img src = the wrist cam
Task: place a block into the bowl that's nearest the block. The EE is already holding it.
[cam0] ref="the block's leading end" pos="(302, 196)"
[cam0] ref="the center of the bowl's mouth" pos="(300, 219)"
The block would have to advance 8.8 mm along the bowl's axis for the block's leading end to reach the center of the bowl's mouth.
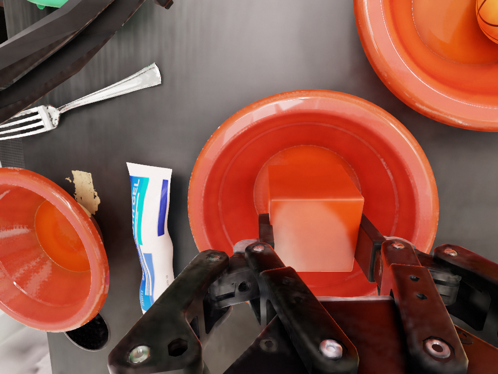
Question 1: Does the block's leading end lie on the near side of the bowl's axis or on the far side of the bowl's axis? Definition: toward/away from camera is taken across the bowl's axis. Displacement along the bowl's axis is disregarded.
near side

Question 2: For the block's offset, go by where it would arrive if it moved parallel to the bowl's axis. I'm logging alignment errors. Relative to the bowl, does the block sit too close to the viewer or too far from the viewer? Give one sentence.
It sits too close to the viewer.

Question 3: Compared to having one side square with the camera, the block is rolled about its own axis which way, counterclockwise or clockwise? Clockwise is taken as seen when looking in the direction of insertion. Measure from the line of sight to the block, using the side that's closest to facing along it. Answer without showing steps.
clockwise

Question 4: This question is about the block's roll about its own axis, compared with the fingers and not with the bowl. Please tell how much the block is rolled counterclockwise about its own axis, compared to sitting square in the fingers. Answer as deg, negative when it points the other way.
-1

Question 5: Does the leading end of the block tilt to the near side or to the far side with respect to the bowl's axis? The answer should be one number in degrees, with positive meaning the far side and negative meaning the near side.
-9

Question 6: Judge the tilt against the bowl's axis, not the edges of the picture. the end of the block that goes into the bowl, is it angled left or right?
left

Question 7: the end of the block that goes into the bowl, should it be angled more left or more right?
right

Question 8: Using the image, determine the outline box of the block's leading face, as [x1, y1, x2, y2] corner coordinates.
[267, 163, 341, 226]

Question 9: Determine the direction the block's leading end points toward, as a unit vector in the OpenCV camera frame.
[0.03, -0.44, 0.90]

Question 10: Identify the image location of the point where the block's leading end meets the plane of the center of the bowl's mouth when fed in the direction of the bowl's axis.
(303, 193)
